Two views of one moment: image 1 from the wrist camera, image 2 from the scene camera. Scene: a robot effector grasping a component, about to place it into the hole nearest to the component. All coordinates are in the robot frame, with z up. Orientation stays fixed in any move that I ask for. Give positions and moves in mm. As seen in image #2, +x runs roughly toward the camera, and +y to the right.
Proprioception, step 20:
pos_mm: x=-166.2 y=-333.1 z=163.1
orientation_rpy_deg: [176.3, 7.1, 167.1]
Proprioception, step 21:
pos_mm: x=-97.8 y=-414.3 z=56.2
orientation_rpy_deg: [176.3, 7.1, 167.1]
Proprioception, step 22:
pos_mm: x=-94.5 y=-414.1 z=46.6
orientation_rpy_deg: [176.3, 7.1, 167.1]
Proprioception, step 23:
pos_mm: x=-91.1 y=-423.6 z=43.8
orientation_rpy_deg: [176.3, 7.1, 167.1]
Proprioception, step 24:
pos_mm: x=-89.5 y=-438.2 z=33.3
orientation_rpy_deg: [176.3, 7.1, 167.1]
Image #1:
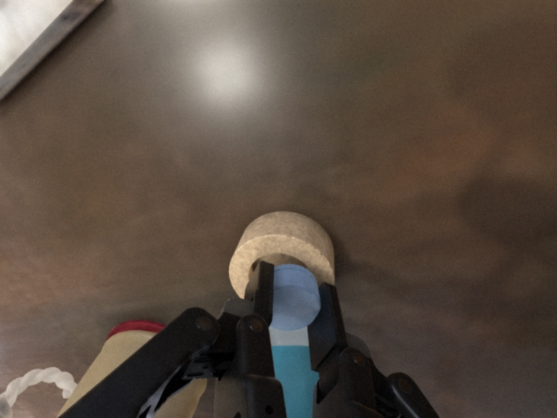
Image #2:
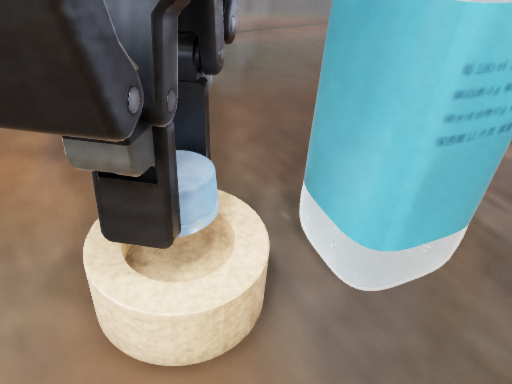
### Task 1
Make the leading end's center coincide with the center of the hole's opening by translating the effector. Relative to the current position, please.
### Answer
x=4.6 y=2.9 z=-7.2
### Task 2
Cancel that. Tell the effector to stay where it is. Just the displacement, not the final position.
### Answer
x=0.0 y=0.0 z=0.0
